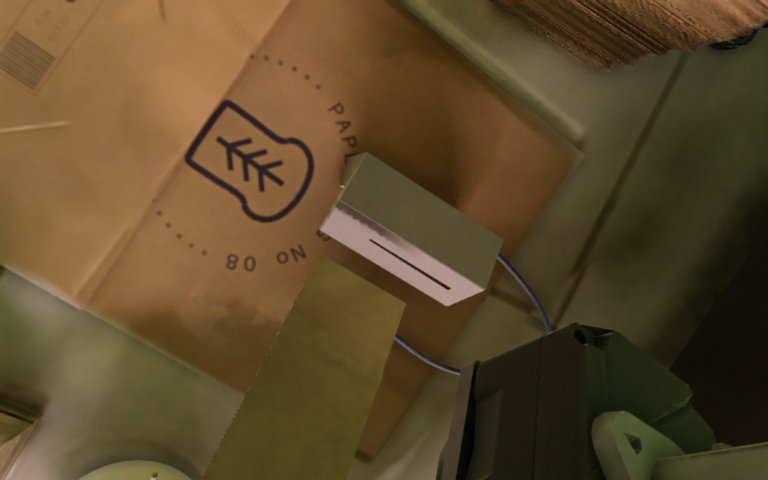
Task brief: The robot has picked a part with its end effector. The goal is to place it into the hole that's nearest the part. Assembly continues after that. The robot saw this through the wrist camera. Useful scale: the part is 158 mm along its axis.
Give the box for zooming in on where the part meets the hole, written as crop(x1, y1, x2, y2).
crop(130, 30, 580, 480)
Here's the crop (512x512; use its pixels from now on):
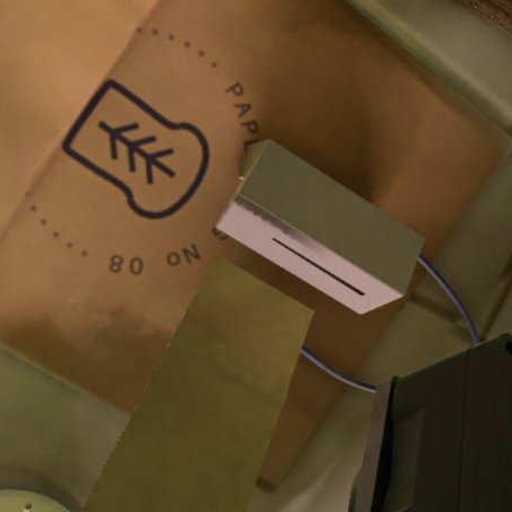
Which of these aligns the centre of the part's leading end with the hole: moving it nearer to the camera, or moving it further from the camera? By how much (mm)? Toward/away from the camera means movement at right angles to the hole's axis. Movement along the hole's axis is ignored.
Further, 13 mm
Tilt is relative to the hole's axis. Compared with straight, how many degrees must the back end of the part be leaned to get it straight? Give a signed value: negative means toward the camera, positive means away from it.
+15.1°
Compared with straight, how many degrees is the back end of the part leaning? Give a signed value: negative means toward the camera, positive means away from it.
-15.1°
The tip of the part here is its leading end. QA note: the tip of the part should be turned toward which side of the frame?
Right
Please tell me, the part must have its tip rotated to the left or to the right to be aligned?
To the right.
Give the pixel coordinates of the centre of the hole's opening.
(318, 267)
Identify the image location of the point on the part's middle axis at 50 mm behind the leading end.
(219, 395)
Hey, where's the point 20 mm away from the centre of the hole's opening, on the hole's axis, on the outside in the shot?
(300, 307)
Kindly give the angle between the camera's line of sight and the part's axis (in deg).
52.5°
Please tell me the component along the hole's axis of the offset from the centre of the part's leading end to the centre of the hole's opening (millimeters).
22 mm
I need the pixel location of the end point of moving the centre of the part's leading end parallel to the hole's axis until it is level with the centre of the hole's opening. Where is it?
(288, 237)
